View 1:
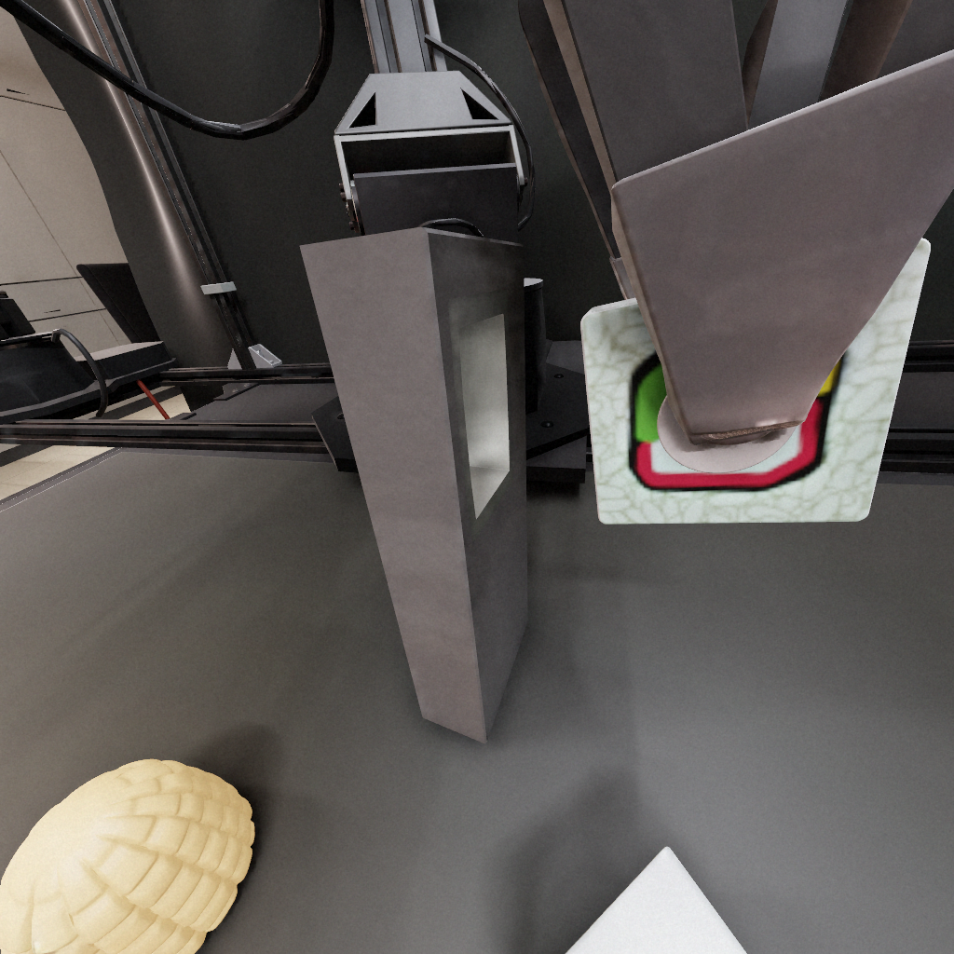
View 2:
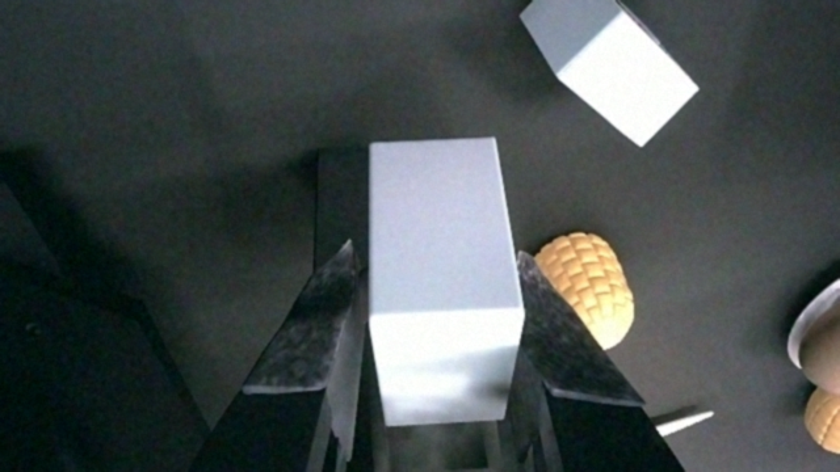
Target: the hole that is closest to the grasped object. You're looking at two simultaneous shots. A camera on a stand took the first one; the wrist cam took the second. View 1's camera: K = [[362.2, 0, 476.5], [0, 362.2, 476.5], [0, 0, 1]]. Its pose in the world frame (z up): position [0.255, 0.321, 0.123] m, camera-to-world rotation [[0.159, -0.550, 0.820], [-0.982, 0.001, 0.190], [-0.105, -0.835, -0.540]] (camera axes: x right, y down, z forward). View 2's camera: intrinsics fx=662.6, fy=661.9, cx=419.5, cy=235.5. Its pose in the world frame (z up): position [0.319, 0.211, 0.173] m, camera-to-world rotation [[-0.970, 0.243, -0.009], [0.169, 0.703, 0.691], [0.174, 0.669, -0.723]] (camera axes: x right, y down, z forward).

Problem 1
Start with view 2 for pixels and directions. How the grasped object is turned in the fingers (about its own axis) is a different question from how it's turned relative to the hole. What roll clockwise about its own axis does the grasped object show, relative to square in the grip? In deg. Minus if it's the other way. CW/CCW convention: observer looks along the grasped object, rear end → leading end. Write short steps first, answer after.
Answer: Across its leading end, its midline runs from [384, 341] to [493, 335]
Square in the fingers, that would run from [384, 338] to [493, 337]
So it's rolled about 3° counterclockwise
Answer: -3
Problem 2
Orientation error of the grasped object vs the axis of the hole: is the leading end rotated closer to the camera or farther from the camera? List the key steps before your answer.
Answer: Leading end at [438, 338]
30 mm back along its center line: [438, 242]
If it were straight, that would be at [451, 219]
The difference has a component of 21.6 px closer to the camera
At about 4.2 px/mm, that's 21.6 / 4.2 = 5.1 mm
Its rear end leans asin(5.1 / 30) = 10° that way, so its leading end points farther from the camera
Answer: Farther
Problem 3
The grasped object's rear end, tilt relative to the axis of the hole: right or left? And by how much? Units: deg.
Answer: Left, 3 degrees
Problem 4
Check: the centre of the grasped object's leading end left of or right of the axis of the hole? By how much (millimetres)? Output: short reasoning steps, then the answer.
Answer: Leading end at [438, 338], hole at [436, 391]
Gap along the axis ≈ 19.8 mm
Pushed straight in, it lands at [432, 398]
Its miss has a component of 3.6 px left
Scale that way ≈ 4.73 px/mm
Offset = 3.6 / 4.73 = 0.8 mm
Answer: Left, 0.8 mm
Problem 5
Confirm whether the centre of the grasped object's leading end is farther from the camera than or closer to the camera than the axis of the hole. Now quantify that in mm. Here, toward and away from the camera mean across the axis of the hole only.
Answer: Closer, 1.7 mm
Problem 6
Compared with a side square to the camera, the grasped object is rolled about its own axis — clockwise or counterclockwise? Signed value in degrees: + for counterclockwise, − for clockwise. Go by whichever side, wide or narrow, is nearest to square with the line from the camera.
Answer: 4
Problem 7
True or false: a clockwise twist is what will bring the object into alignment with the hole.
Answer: False
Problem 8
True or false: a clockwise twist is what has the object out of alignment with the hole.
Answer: True
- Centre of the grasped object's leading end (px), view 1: [592, 413]
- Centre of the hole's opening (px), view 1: [489, 416]
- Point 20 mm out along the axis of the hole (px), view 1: [592, 423]
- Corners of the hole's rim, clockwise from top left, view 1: [456, 328], [504, 313], [509, 469], [474, 521]
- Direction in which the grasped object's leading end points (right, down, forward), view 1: [-0.93, 0.06, 0.37]
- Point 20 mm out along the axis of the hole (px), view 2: [443, 331]
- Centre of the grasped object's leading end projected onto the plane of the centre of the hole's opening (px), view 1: [491, 407]
